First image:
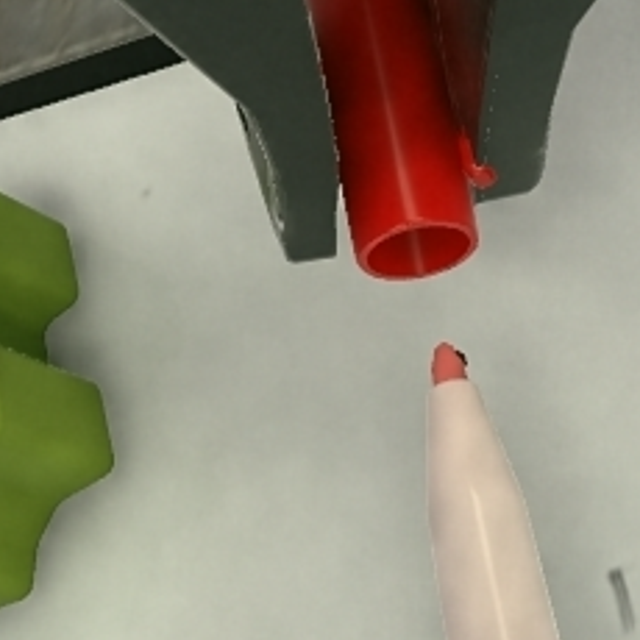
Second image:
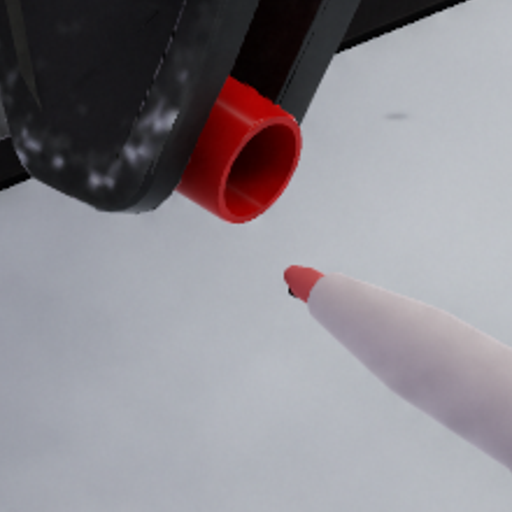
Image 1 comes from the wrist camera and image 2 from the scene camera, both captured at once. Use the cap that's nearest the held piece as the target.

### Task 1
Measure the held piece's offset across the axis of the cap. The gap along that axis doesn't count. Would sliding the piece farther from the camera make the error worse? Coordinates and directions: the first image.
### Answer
Yes
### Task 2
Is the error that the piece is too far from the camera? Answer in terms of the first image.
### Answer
Yes
